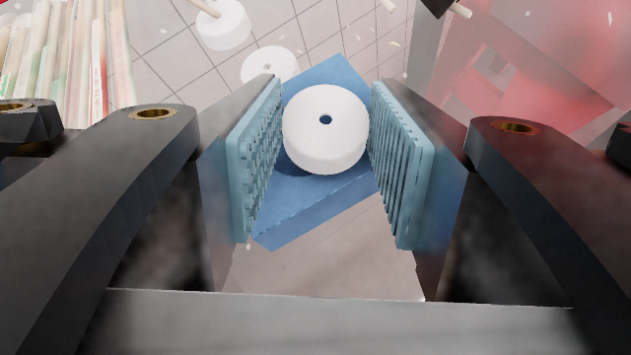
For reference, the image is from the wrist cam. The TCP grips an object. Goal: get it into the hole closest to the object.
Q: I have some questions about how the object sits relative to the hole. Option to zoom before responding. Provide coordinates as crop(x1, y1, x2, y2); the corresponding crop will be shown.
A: crop(190, 30, 440, 280)
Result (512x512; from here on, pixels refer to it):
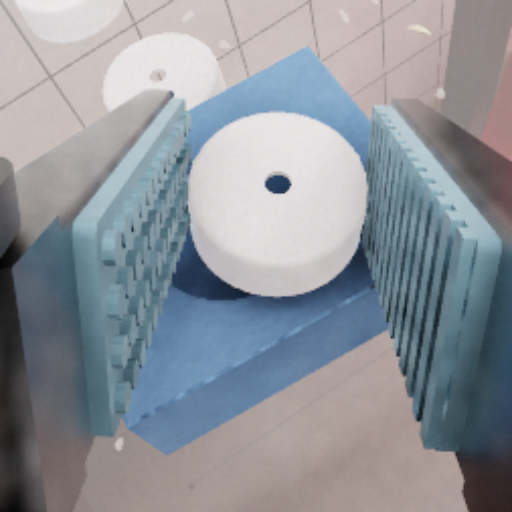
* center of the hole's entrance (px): [230, 218]
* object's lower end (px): [276, 217]
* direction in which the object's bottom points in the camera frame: [0.00, 0.38, 0.93]
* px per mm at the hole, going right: 5.2
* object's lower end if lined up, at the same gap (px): [221, 196]
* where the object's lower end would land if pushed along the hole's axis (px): [282, 239]
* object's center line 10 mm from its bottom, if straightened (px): [267, 186]

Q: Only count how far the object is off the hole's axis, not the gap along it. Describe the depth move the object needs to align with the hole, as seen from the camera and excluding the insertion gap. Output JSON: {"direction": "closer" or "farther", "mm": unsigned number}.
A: {"direction": "farther", "mm": 8}

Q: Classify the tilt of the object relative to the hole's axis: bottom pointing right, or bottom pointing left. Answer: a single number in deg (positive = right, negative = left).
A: -9

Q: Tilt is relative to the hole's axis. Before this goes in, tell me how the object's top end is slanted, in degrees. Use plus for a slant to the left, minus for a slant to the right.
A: -9°
